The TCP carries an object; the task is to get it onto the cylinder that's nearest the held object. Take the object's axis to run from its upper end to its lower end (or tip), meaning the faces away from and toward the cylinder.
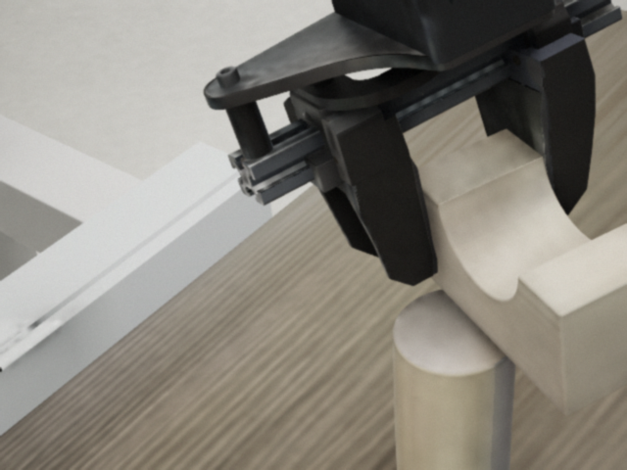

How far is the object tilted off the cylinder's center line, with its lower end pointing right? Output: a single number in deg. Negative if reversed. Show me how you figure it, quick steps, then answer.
Lower end at (538, 309)
20 mm back along its center line: (533, 243)
If it were straight, that would be at (541, 242)
The difference has a component of 8.7 px left
At about 4.56 px/mm, that's 8.7 / 4.56 = 1.9 mm
Its upper end leans asin(1.9 / 20) = 5° that way, so its lower end points right
So: +5

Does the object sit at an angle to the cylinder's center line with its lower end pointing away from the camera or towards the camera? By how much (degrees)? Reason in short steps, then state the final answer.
Lower end at (538, 309)
20 mm back along its center line: (533, 243)
If it were straight, that would be at (541, 242)
The difference has a component of 0.9 px towards the camera
At about 2.83 px/mm, that's 0.9 / 2.83 = 0.3 mm
Its upper end leans asin(0.3 / 20) = 1° that way, so its lower end points away from the camera
So: Away, 1°

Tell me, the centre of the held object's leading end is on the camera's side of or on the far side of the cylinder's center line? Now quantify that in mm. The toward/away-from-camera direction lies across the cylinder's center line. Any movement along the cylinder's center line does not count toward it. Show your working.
Lower end at (538, 309), cylinder at (454, 327)
Gap along the axis ≈ 3.9 mm
Pushed straight on, it lands at (537, 321)
Its miss has a component of 9.2 px away from the camera
Scale that way ≈ 2.9 px/mm
Offset = 9.2 / 2.9 = 3.2 mm
So: Far side, 3.2 mm
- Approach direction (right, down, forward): [0.08, 0.78, 0.62]
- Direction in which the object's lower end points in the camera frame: [0.18, 0.77, 0.61]
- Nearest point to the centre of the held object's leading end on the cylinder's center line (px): (454, 315)
